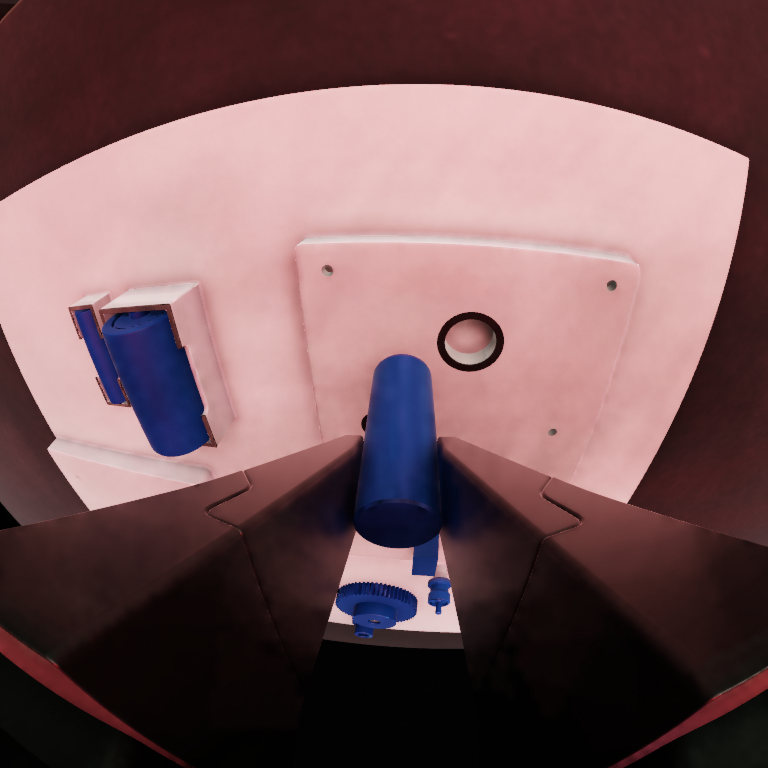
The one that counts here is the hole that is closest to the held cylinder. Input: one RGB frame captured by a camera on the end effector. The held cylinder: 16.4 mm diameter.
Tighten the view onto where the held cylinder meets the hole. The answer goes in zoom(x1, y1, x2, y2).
zoom(270, 260, 600, 590)
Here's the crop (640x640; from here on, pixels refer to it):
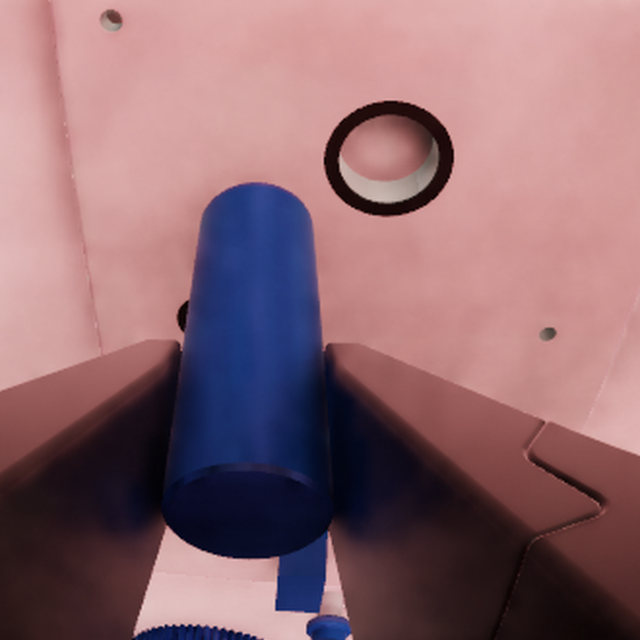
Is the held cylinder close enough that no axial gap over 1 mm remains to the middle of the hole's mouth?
No
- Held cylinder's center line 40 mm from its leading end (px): [249, 447]
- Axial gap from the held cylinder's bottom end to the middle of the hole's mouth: 22 mm
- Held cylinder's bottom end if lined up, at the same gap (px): [401, 232]
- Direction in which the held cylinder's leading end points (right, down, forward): [0.05, -0.57, 0.82]
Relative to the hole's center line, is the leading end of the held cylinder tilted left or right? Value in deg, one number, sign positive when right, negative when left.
-3
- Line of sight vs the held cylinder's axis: 34°
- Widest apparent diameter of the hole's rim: 101 px
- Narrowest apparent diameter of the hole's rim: 89 px
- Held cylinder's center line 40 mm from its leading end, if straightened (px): [226, 446]
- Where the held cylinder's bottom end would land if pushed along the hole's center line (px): [266, 158]
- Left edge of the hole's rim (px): [338, 161]
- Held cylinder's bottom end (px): [256, 229]
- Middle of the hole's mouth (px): [389, 161]
